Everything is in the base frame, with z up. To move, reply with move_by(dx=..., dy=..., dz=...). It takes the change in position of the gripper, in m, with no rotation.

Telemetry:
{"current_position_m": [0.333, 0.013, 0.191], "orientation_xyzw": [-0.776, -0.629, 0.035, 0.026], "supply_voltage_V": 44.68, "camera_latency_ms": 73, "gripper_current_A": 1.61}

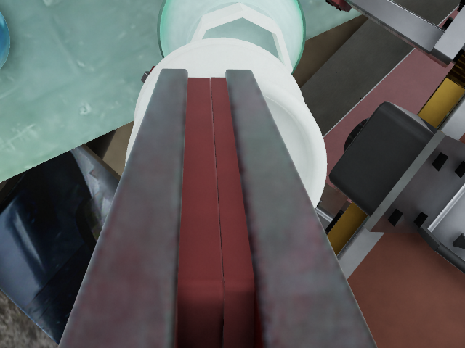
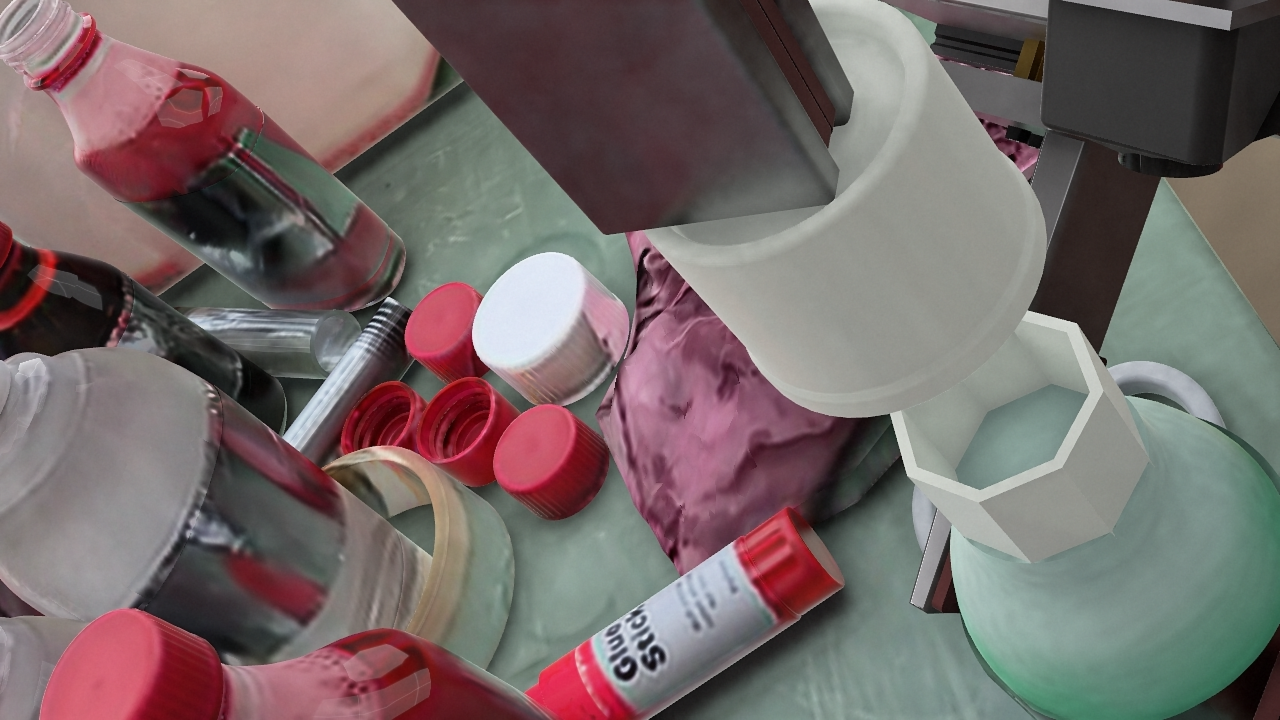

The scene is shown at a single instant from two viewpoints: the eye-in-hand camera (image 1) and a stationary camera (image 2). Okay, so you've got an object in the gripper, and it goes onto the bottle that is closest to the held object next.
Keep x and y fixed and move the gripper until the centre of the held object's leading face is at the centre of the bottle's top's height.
move_by(dx=0.000, dy=0.000, dz=-0.032)
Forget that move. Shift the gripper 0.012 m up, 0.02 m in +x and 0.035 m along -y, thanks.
move_by(dx=0.020, dy=-0.035, dz=0.012)
